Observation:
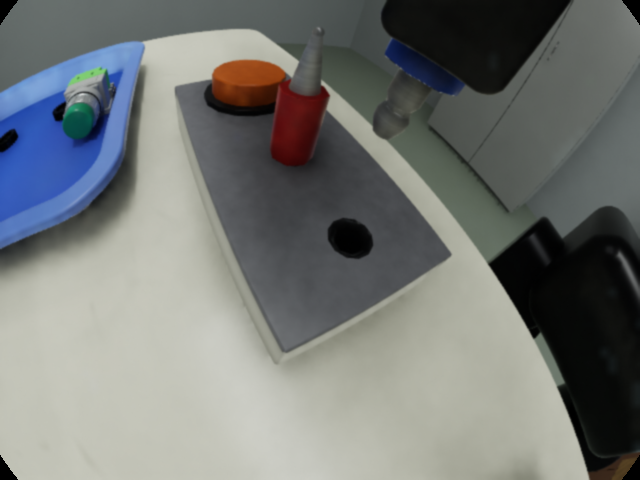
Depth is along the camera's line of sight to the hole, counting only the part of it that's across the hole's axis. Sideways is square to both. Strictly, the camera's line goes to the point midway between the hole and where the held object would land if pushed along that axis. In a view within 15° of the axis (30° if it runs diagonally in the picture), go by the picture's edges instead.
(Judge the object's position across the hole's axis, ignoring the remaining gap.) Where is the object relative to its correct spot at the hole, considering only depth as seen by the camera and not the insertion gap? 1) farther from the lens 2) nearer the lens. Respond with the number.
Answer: 1
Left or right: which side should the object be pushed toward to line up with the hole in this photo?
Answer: right
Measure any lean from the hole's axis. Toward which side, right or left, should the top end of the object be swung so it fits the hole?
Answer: left
